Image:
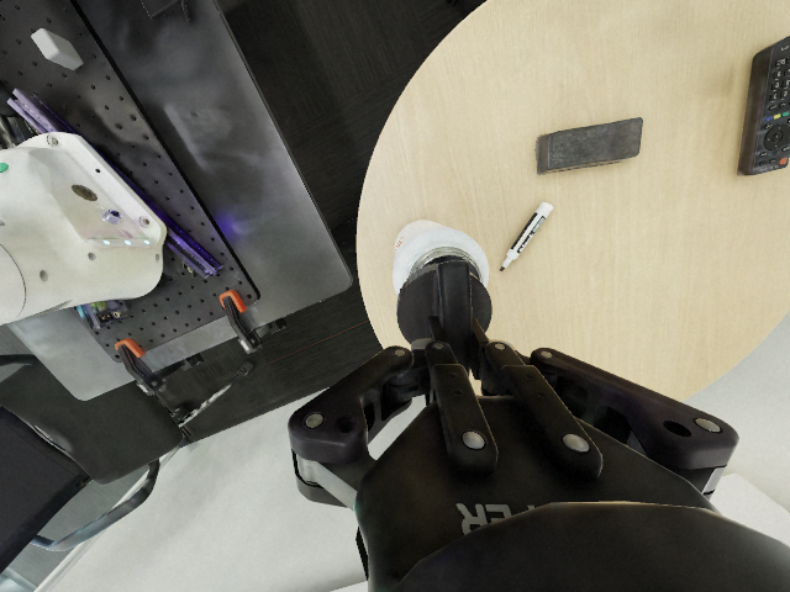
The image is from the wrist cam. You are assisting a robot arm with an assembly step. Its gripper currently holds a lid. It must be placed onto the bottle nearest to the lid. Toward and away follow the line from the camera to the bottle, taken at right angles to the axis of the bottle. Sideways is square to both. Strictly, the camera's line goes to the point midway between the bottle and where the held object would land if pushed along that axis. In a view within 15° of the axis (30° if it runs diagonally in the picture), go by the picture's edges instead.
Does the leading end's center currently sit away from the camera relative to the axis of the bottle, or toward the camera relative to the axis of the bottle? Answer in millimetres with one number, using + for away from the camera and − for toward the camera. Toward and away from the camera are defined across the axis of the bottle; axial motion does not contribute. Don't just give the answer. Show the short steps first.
Leading end at [439, 304], bottle at [447, 288]
Gap along the axis ≈ 12.5 mm
Pushed straight on, it lands at [437, 299]
Its miss has a component of 5.2 px away from the camera
Scale that way ≈ 1.14 px/mm
Offset = 5.2 / 1.14 = 4.6 mm
Answer: 4.6
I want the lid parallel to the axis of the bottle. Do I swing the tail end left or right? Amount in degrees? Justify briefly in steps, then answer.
Leading end at [439, 304]
50 mm back along its center line: [452, 333]
If it were straight, that would be at [452, 332]
The difference has a component of 0.9 px left
At about 1.66 px/mm, that's 0.9 / 1.66 = 0.5 mm
Its tail end leans asin(0.5 / 50) = 1° that way, so its leading end points right
Answer: 1 degree right
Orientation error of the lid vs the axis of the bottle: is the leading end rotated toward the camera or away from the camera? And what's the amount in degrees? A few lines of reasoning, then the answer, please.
If it were straight, the lid would be seen about 22° from end-on
It's seen about 22° from end-on
Its tail end leans 22 - 22 = 0°
Answer: 0 degrees
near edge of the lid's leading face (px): [419, 267]
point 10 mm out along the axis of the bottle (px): [449, 292]
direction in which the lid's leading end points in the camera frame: [0.01, -0.32, 0.95]
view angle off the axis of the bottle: 20 degrees
